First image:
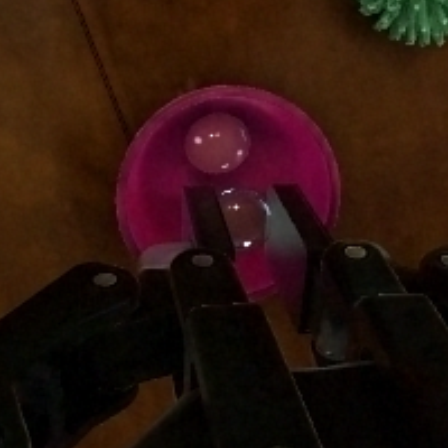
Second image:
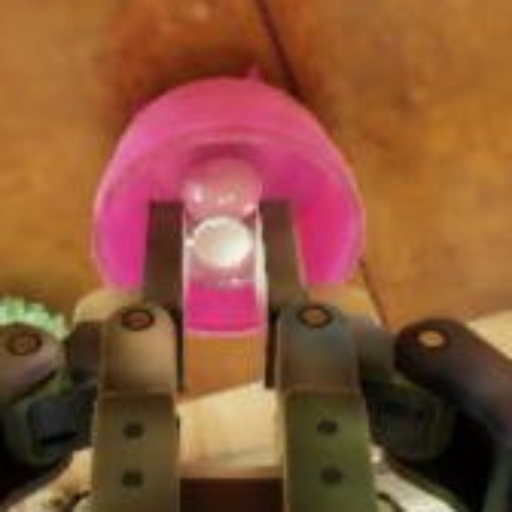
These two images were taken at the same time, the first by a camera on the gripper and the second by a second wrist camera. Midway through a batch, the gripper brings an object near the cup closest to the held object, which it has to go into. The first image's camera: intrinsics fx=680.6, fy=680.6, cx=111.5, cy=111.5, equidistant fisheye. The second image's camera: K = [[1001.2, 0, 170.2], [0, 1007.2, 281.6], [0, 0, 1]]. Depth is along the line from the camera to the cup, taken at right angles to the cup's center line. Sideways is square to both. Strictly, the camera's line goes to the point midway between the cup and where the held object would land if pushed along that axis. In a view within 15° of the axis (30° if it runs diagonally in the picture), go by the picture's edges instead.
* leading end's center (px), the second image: (223, 243)
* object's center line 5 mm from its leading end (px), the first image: (240, 224)
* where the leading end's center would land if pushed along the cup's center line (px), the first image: (235, 212)

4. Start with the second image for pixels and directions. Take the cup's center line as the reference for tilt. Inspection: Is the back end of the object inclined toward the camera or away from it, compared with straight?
The back end is inclined 12° toward the camera.

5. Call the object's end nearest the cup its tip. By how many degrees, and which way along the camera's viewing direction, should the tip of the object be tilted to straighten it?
12° toward the camera
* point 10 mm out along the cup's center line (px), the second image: (231, 278)
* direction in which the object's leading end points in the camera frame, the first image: [-0.01, -0.34, 0.94]
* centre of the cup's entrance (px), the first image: (230, 201)
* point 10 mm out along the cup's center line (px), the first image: (236, 212)
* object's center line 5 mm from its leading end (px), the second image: (223, 255)

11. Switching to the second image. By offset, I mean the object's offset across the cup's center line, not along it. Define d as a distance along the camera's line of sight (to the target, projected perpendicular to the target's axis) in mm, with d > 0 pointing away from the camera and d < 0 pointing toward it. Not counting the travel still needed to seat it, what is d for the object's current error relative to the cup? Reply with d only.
-2.9

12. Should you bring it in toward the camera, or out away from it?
Out away from it

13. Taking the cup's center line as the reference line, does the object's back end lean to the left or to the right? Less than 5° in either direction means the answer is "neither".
neither
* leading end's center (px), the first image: (236, 214)
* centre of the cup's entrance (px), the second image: (228, 245)
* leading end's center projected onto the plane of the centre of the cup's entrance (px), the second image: (222, 235)
